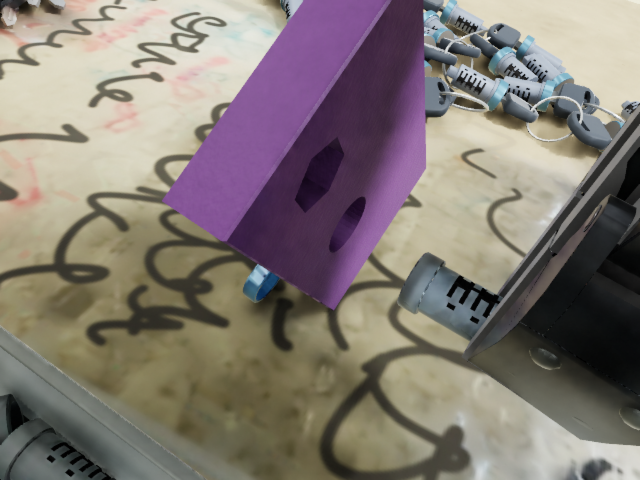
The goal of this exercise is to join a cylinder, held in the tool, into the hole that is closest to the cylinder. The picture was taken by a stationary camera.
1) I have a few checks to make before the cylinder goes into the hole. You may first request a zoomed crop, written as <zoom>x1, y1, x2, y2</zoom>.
<zoom>250, 90, 540, 380</zoom>
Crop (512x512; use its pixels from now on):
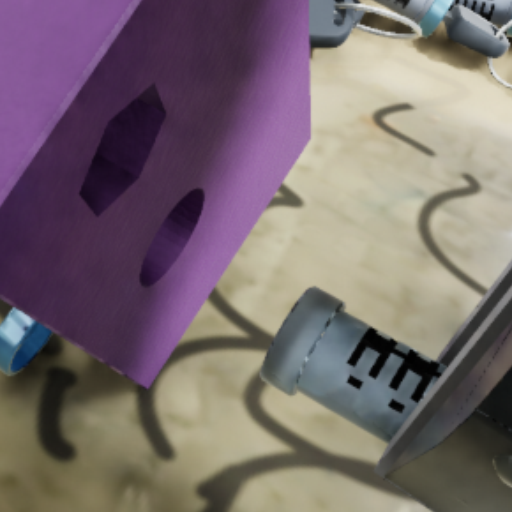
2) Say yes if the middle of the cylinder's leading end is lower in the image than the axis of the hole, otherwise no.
yes
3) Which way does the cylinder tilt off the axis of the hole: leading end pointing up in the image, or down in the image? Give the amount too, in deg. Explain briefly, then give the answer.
Leading end at [286, 331]
10 mm back along its center line: [353, 369]
If it were straight, that would be at [352, 371]
The difference has a component of 2.4 px up in the image
At about 7.59 px/mm, that's 2.4 / 7.59 = 0.3 mm
Its rear end leans asin(0.3 / 10) = 2° that way, so its leading end points down in the image
Final answer: down, 2°
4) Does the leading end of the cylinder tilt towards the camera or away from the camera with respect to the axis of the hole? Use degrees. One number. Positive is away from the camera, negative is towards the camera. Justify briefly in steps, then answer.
If it were straight, the cylinder would be seen about 83° from end-on
It's seen about 82° from end-on
Its rear end leans 83 - 82 = 1° towards the camera, so its leading end points away from the camera
Final answer: +1
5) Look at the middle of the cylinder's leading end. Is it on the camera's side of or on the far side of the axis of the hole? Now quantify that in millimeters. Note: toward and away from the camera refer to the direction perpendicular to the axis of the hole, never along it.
camera's side, 9.0 mm
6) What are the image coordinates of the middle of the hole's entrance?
[172, 238]
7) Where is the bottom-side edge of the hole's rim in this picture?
[143, 287]
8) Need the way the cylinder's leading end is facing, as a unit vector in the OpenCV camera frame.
[-0.82, -0.47, 0.33]
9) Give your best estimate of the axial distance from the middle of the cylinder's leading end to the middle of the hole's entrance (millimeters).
23.1 mm
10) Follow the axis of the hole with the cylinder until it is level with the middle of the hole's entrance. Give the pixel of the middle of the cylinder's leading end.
[147, 247]
